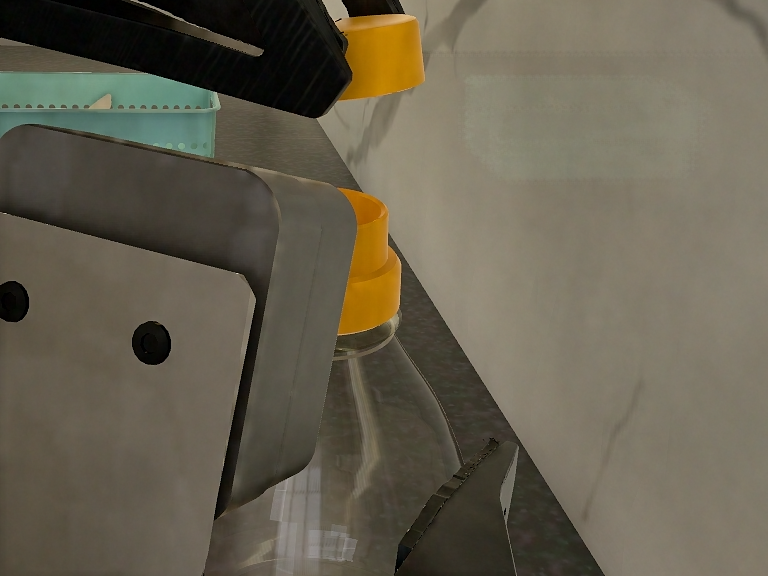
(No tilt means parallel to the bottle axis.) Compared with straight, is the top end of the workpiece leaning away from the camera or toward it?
Away
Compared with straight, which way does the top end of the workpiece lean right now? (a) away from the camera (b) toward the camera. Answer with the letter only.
a
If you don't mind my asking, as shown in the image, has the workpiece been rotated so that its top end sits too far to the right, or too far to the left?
Its top end sits 9.7° too far to the left.
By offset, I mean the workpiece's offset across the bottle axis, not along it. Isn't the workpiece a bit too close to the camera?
No
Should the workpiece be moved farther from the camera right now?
No
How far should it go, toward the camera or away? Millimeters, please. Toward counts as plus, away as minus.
+15.3 mm
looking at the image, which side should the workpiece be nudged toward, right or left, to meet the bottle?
left
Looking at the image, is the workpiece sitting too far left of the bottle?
No
